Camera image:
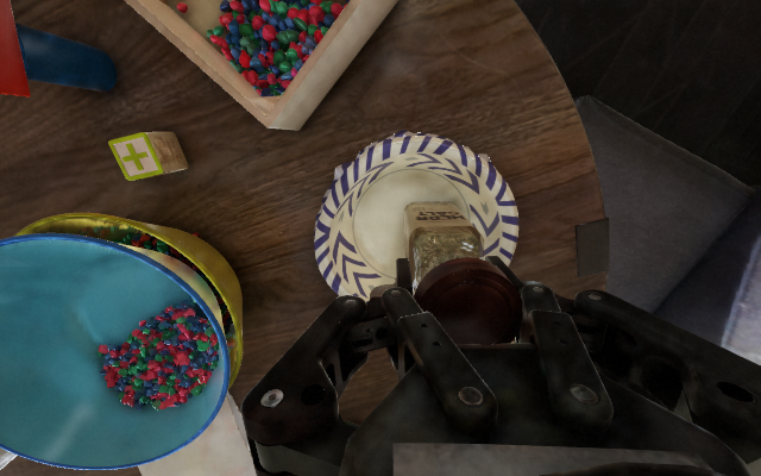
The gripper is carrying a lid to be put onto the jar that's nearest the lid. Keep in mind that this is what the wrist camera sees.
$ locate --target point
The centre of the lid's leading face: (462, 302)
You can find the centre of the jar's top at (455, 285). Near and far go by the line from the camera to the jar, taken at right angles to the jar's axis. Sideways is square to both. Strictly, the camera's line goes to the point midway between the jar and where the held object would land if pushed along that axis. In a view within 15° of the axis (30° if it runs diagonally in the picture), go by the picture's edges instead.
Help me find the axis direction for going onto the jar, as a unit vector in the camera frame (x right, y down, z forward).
[0.02, -0.33, 0.95]
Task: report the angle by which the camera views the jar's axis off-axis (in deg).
31
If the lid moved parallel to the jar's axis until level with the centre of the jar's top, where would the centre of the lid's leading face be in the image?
(450, 276)
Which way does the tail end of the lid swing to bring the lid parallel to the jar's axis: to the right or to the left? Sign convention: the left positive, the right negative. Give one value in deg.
0
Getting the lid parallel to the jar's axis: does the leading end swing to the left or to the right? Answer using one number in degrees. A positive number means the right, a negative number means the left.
0
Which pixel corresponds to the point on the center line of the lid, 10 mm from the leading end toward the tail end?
(467, 315)
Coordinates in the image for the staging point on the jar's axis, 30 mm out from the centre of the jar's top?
(470, 318)
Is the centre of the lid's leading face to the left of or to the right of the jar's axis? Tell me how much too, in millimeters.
0.4 mm left
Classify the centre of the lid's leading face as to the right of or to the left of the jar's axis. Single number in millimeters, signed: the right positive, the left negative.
-0.4
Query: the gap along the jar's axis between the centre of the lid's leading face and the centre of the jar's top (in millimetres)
25.4
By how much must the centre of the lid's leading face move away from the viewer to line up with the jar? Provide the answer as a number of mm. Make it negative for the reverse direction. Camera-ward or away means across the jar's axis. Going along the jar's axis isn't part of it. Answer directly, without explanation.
5.9
